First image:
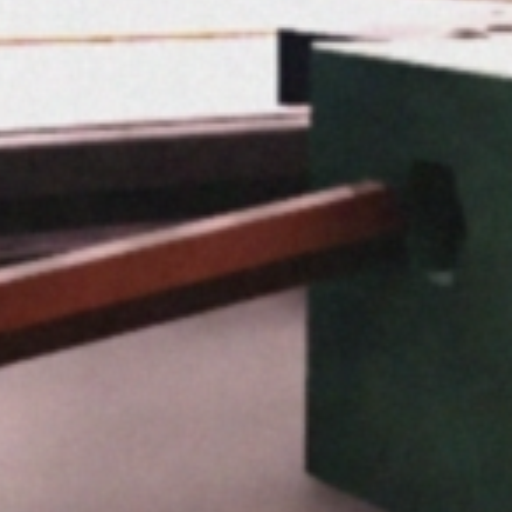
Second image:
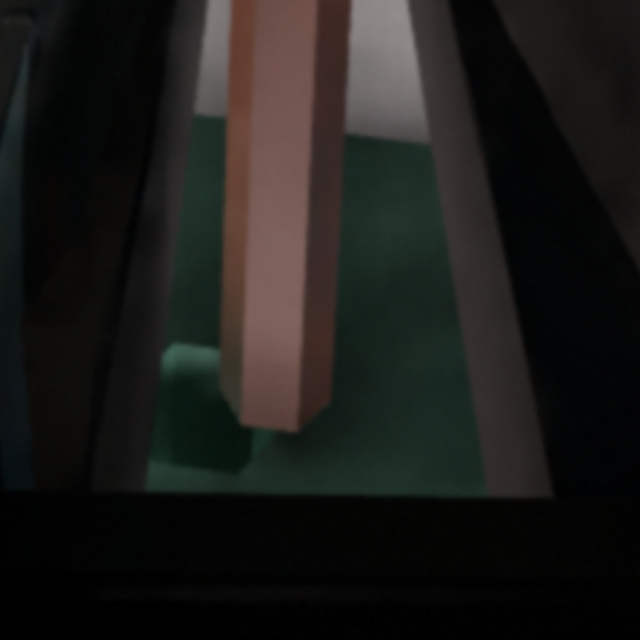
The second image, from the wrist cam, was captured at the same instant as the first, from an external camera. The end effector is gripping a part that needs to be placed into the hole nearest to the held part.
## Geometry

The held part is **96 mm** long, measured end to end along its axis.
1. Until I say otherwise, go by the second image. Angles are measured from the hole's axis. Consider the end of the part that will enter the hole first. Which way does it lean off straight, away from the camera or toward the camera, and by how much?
Toward the camera, 8°
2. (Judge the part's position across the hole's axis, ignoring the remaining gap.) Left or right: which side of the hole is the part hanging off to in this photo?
right
